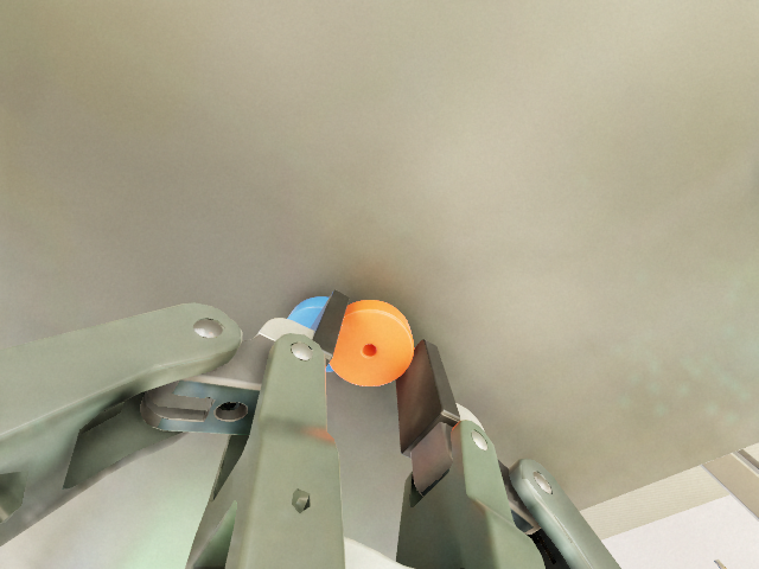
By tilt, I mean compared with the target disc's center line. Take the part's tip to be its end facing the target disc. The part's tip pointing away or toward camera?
away

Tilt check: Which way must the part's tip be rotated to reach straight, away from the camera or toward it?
The tip must be rotated 3.2° toward the camera.

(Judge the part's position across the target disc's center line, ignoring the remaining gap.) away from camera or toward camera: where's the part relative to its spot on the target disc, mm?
toward camera, 9.0 mm

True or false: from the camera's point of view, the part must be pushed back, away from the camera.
True

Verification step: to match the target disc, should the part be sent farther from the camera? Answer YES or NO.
YES

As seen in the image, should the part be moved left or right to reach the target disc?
Left
